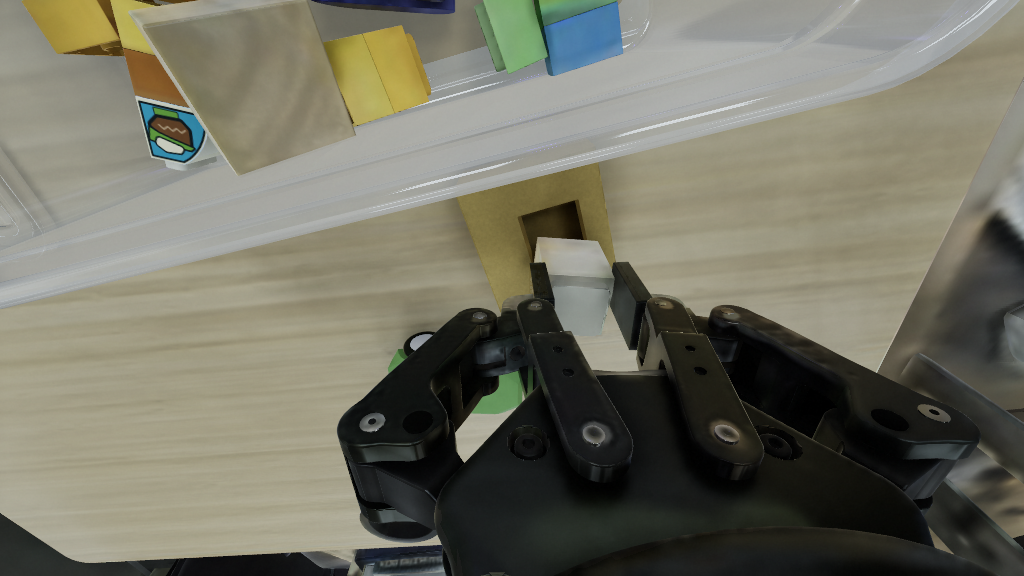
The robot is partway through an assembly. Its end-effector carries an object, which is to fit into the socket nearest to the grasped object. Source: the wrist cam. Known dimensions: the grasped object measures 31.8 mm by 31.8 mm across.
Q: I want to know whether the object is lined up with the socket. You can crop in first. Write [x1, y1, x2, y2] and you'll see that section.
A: [500, 180, 660, 340]
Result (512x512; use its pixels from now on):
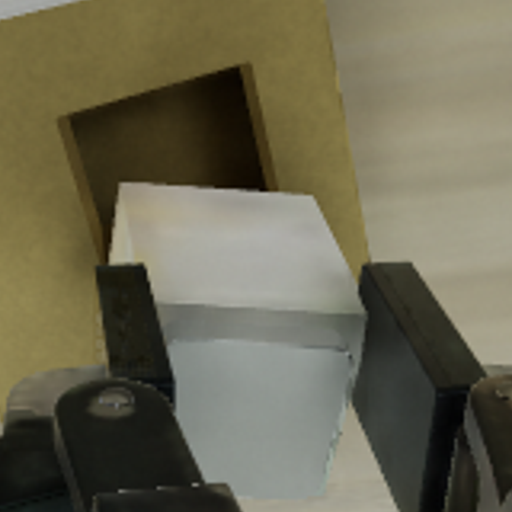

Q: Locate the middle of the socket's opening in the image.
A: (175, 180)

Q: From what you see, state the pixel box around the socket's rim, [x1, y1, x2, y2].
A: [55, 61, 289, 286]

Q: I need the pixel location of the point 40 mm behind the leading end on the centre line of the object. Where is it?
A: (239, 411)

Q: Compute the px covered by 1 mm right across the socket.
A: 5.9

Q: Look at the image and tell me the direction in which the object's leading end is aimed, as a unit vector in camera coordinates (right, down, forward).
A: [-0.02, -0.53, 0.84]

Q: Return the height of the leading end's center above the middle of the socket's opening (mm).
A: 8.8 mm

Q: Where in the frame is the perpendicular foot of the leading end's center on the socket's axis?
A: (180, 200)

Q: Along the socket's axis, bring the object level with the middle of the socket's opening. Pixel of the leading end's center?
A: (195, 250)

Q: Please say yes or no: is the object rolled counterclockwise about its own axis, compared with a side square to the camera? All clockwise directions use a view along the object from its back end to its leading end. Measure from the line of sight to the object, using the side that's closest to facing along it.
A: No

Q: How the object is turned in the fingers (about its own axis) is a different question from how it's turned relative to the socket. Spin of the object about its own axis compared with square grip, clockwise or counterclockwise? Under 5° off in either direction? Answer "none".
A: Clockwise

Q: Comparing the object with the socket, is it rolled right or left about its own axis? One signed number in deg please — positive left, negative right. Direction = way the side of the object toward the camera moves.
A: -22

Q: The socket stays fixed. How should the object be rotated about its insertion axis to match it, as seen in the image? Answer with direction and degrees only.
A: counterclockwise 22 degrees

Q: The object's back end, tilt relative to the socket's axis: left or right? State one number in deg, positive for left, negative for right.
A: -1

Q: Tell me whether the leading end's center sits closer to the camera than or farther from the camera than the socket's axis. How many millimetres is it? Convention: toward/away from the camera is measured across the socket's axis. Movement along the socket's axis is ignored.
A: Farther, 14.0 mm

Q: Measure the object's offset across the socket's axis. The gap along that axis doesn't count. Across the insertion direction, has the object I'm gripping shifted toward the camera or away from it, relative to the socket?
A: It has shifted away from the camera.

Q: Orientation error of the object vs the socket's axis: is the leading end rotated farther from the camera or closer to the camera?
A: Closer

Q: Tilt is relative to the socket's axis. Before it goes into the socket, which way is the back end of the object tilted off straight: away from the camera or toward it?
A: The back end is tilted 2° away from the camera.
